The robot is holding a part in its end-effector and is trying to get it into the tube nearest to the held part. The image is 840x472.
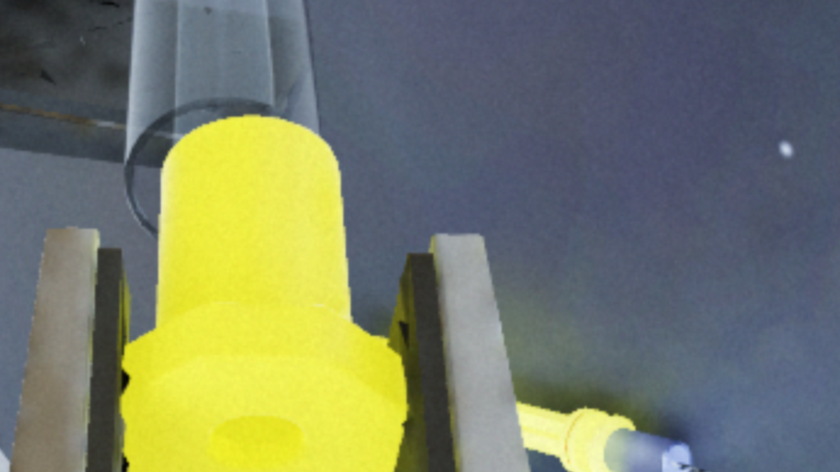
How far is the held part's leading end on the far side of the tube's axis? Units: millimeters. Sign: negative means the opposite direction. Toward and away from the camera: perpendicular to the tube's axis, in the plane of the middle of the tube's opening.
-3
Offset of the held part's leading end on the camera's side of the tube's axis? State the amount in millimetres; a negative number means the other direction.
3
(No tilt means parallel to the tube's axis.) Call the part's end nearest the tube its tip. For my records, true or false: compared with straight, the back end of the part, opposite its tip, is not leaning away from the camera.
False
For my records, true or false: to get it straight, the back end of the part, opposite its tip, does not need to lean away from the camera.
True
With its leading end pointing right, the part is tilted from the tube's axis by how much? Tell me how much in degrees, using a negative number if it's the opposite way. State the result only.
1
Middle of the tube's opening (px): (225, 184)
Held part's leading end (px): (250, 173)
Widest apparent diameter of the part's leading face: 177 px
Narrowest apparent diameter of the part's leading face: 116 px
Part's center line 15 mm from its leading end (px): (253, 307)
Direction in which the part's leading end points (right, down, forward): [-0.02, -0.75, 0.66]
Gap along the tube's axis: 3 mm
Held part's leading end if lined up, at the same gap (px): (226, 201)
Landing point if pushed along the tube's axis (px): (249, 156)
